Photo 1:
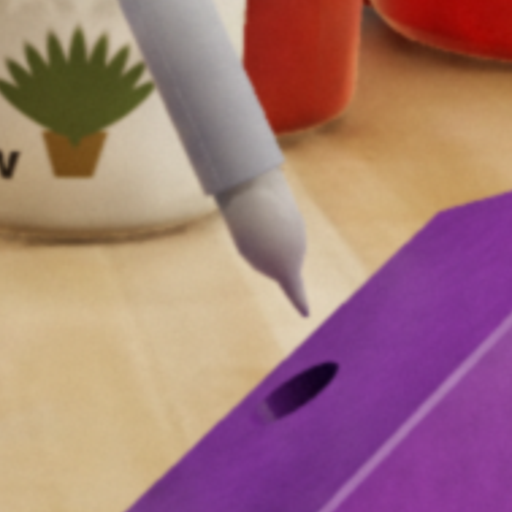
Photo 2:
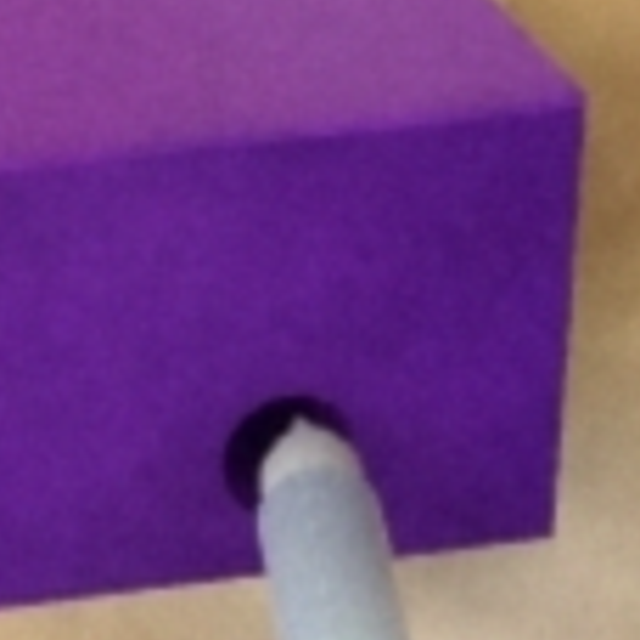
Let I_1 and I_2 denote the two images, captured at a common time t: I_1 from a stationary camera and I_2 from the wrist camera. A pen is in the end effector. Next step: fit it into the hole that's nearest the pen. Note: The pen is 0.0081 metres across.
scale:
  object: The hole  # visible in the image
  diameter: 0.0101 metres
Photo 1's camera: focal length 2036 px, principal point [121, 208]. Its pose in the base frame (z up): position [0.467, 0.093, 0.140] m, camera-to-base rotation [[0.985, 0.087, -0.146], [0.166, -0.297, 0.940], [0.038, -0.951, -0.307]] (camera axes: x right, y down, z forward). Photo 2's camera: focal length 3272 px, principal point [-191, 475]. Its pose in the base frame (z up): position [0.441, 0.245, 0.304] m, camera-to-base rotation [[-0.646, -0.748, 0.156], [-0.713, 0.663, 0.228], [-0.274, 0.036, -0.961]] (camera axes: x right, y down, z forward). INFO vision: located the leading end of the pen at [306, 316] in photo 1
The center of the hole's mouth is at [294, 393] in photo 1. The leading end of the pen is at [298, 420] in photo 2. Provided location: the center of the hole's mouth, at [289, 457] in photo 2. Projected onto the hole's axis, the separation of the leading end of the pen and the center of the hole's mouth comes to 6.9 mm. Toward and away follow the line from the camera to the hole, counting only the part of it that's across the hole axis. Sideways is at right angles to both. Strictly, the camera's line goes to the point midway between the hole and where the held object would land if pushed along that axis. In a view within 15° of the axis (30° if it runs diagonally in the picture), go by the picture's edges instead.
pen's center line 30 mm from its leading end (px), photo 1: [173, 19]
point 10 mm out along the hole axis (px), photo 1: [236, 309]
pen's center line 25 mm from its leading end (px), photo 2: [337, 605]
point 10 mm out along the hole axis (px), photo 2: [330, 524]
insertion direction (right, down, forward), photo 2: [-0.17, -0.48, 0.86]
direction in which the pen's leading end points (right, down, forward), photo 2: [0.03, -0.48, 0.88]
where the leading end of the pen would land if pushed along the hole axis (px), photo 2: [270, 376]
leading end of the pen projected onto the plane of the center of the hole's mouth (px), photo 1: [346, 375]
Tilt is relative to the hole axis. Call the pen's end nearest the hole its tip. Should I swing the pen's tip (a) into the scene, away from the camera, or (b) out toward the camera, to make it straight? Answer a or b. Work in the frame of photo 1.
a
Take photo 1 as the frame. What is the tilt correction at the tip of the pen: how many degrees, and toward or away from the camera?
6° away from the camera
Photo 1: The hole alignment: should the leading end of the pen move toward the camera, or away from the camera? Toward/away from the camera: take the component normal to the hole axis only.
away
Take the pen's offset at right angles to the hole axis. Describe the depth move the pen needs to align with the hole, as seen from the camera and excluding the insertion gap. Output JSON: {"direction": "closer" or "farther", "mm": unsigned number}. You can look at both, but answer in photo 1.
{"direction": "farther", "mm": 5}
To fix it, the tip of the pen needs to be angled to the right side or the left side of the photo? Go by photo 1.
It needs to be angled to the right side.
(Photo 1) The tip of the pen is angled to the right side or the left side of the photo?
It is angled to the left side.
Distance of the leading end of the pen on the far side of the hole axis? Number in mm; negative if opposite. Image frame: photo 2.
-7
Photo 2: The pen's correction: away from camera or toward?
Away from the camera.
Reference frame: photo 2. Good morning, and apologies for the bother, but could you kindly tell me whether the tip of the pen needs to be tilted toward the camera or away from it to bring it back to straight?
Toward
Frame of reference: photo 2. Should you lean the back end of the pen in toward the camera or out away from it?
away
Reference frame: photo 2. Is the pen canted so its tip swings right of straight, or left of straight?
Right
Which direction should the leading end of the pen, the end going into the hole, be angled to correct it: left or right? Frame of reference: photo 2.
left
